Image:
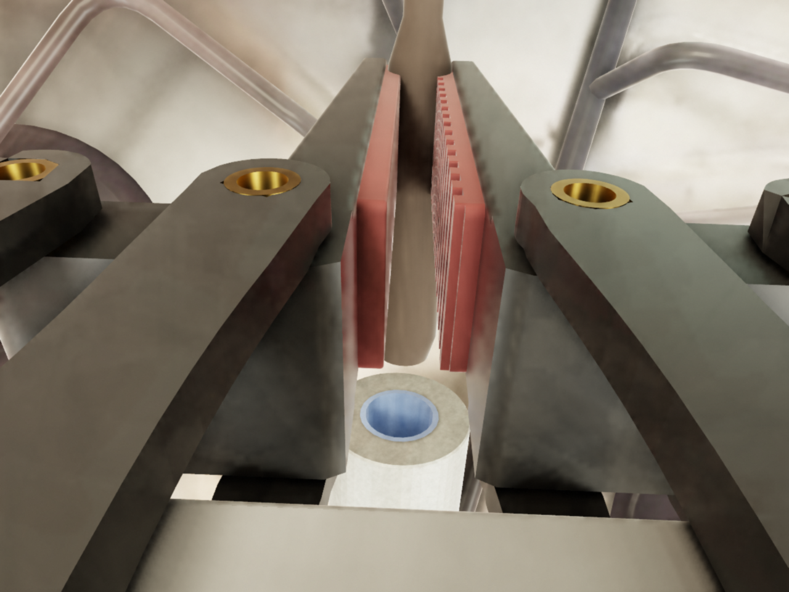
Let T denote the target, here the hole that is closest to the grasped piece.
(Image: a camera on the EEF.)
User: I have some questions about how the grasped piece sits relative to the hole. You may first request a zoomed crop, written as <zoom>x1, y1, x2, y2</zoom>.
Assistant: <zoom>220, 80, 580, 440</zoom>
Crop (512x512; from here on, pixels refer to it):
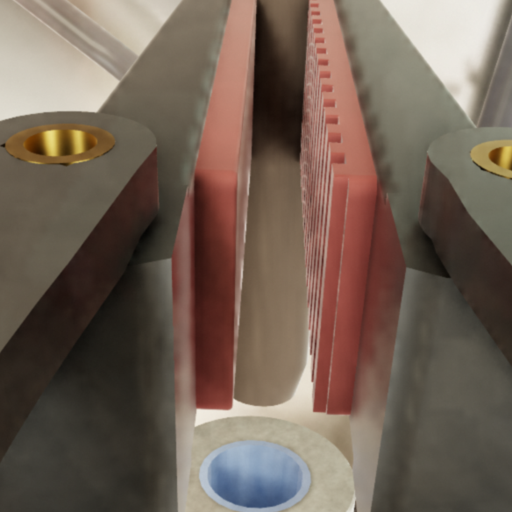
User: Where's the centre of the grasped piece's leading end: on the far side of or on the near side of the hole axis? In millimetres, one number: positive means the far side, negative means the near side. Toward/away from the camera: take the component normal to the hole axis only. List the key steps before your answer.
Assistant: Leading end at [260, 391], hole at [255, 474]
Gap along the axis ≈ 16.2 mm
Pushed straight in, it lands at [255, 467]
Its miss has a component of 7.3 px to the far side
Scale that way ≈ 3.7 px/mm
Offset = 7.3 / 3.7 = 2.0 mm
So: +2.0
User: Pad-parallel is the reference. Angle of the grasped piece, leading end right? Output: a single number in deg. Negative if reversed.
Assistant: -1
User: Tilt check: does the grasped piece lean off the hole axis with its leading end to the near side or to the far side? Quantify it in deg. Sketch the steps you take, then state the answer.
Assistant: If it were straight, the grasped piece would be seen about 56° from end-on
It's seen about 58° from end-on
Its back end leans 58 - 56 = 2° to the far side, so its leading end points to the near side
So: Near side, 2 degrees
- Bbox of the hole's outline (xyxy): [206, 444, 303, 508]
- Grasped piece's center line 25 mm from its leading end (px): [268, 254]
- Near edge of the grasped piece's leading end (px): [259, 412]
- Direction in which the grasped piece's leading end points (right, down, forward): [-0.04, 0.90, 0.44]
